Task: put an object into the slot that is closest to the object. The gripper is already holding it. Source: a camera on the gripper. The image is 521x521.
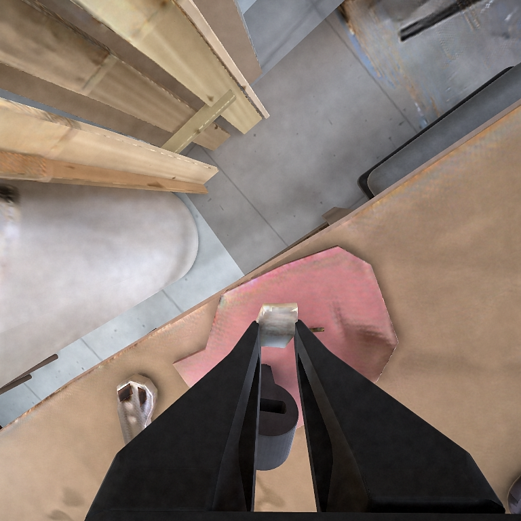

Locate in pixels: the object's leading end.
(272, 344)

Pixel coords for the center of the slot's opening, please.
(265, 404)

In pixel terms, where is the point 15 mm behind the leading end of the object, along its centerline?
(277, 323)

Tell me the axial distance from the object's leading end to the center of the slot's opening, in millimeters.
44.3 mm

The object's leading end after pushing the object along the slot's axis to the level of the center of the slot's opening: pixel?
(257, 416)

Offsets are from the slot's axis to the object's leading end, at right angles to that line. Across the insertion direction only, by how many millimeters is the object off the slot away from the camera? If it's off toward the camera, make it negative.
-8.7 mm

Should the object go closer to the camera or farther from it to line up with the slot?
Farther

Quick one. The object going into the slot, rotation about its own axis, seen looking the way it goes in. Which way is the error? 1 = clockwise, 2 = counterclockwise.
2

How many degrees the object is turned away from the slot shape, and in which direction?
4° counterclockwise

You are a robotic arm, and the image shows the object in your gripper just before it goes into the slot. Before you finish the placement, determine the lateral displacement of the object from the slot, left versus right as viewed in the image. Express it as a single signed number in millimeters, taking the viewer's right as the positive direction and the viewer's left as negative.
-3.1 mm

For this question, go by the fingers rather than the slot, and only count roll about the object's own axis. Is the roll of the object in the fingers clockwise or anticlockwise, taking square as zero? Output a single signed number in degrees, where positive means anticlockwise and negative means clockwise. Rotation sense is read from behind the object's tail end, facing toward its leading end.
1

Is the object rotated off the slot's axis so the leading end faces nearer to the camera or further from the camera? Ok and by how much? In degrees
Further, 18 deg

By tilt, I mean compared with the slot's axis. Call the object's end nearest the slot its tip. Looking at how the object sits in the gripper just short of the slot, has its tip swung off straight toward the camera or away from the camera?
Its tip has swung 18° away from the camera.
